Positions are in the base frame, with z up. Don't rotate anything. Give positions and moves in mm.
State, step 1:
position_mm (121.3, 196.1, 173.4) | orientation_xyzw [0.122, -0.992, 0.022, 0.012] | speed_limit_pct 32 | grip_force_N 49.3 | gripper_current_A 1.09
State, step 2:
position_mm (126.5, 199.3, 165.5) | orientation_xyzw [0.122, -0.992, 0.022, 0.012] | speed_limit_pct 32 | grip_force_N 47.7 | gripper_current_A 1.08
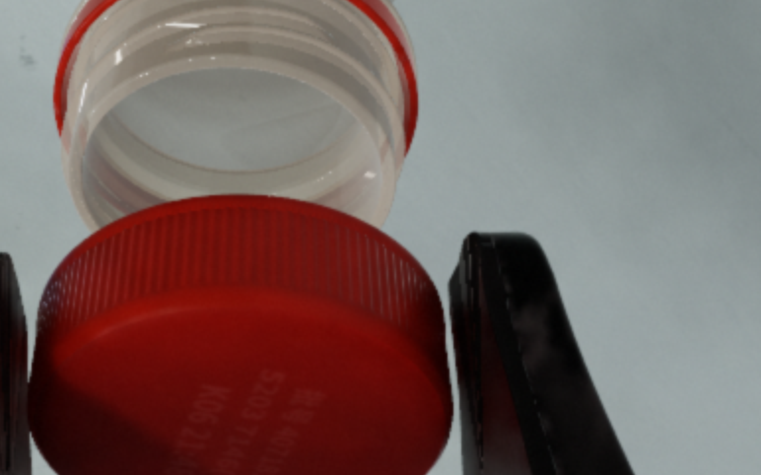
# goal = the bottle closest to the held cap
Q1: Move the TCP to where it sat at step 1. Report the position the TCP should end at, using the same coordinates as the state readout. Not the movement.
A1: (121.3, 196.1, 173.4)
